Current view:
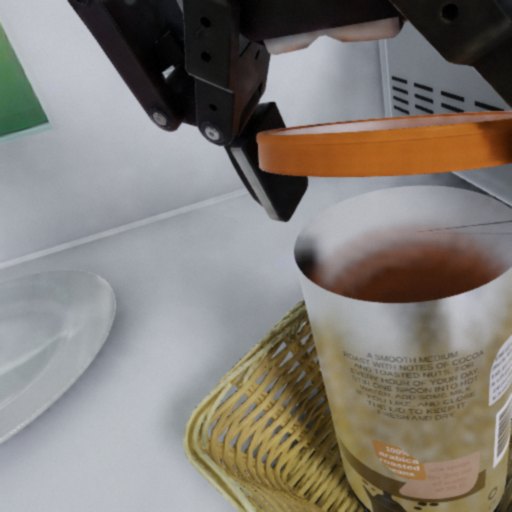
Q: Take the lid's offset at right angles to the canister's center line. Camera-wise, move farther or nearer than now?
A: Farther
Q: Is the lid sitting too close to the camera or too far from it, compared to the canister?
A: Too close
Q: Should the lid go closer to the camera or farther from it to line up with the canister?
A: Farther
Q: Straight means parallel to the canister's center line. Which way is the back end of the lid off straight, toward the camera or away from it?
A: Away from the camera, by 15°.
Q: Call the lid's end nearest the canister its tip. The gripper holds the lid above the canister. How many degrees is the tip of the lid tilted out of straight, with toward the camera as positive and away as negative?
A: +15°
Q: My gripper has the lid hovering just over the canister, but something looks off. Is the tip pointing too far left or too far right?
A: Too far left.
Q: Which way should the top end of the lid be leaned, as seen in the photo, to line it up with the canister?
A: Left
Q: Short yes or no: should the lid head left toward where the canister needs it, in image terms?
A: No
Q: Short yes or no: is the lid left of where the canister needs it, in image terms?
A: Yes
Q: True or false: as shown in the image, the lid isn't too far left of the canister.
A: False
